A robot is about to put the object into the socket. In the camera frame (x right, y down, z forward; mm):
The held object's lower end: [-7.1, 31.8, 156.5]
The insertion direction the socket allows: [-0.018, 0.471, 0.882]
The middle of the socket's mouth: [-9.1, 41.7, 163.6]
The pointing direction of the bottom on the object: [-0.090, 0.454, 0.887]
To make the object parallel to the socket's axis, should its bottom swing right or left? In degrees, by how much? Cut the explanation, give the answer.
4 degrees right

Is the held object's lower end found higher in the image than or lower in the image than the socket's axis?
Higher

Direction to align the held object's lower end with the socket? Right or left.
Left

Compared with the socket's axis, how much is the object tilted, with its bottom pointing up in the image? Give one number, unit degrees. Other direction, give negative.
1
